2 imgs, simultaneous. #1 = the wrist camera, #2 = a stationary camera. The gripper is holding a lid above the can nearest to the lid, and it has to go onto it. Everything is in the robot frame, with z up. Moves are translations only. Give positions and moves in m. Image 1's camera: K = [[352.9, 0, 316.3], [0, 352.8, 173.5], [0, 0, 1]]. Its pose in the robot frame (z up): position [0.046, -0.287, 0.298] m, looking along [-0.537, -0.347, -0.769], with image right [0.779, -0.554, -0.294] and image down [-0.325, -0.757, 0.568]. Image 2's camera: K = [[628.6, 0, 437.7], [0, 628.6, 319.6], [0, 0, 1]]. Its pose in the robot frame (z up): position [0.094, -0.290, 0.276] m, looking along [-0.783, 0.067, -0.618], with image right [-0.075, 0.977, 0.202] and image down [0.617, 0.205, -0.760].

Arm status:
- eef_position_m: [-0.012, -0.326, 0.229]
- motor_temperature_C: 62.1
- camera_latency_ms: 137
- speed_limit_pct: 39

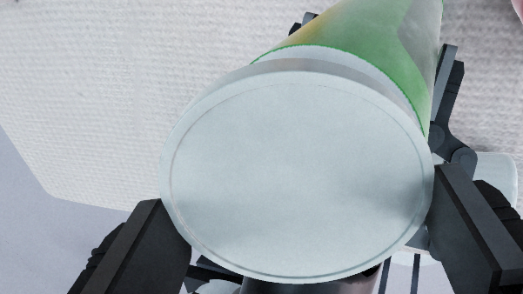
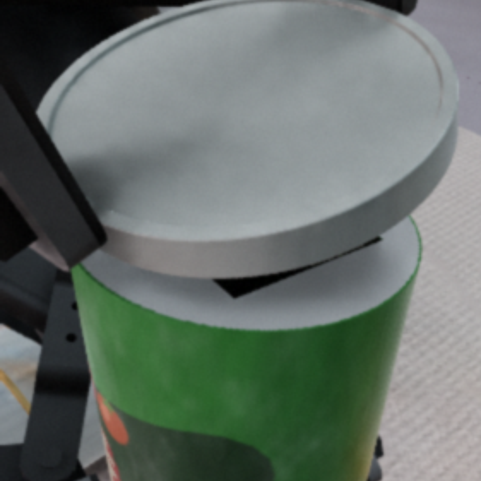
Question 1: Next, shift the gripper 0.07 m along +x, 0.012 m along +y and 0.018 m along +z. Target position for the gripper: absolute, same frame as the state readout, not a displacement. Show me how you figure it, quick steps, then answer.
Now at [-0.012, -0.326, 0.229]
Move by [0.070, 0.012, 0.018]
x: -0.012 + 0.070 = 0.058
y: -0.326 + 0.012 = -0.314
z: 0.229 + 0.018 = 0.247
So: [0.058, -0.314, 0.247]
